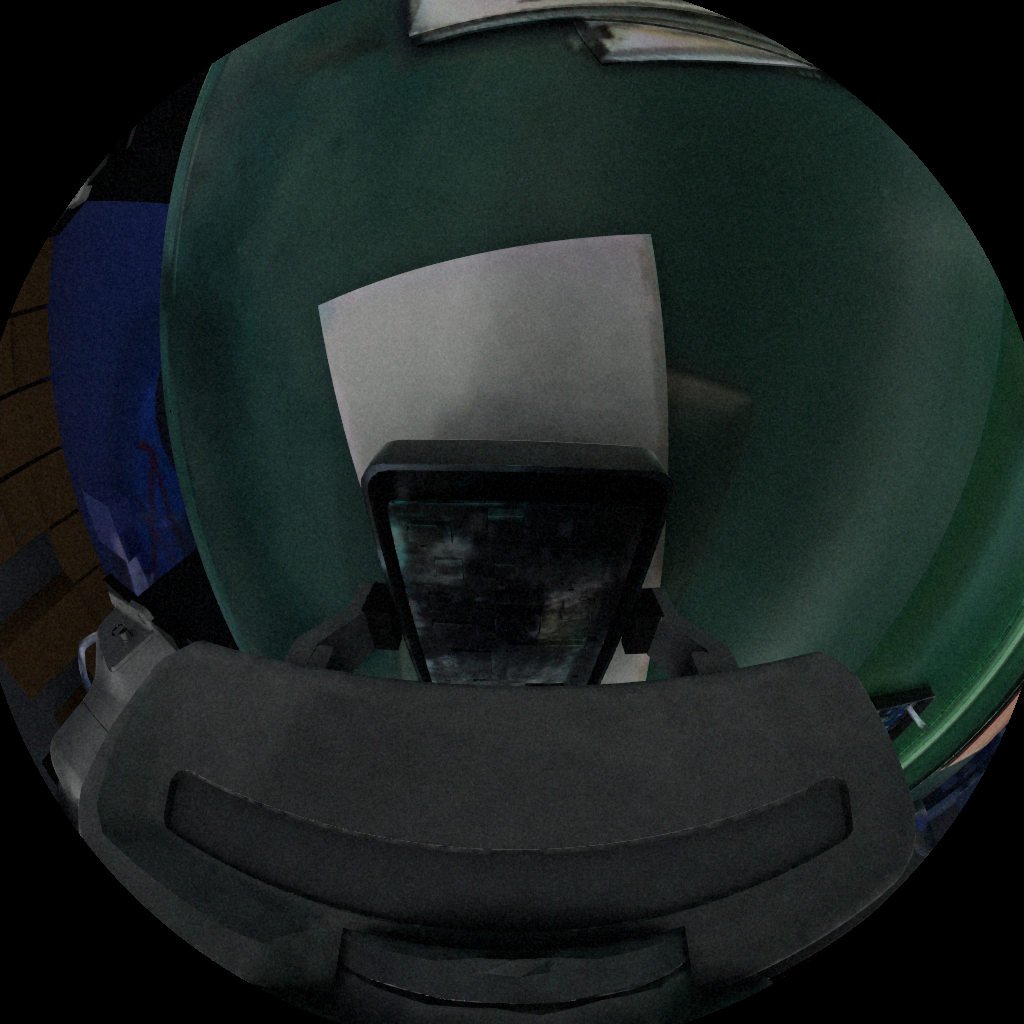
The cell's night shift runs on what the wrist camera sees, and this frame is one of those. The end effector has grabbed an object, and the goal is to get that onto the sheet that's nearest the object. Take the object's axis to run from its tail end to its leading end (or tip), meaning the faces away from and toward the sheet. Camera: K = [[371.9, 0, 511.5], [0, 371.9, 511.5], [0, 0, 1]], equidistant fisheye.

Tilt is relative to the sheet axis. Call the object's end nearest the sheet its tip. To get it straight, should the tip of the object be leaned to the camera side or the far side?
Lean it 7.9° to the far side.
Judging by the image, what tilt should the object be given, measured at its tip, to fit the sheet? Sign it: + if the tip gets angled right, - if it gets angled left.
10.9°
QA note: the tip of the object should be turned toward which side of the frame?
Right
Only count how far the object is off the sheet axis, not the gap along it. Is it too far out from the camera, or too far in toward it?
Too far in toward the camera, 8 mm.
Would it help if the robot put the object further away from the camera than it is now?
Yes
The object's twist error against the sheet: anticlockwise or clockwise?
The twist error is clockwise.
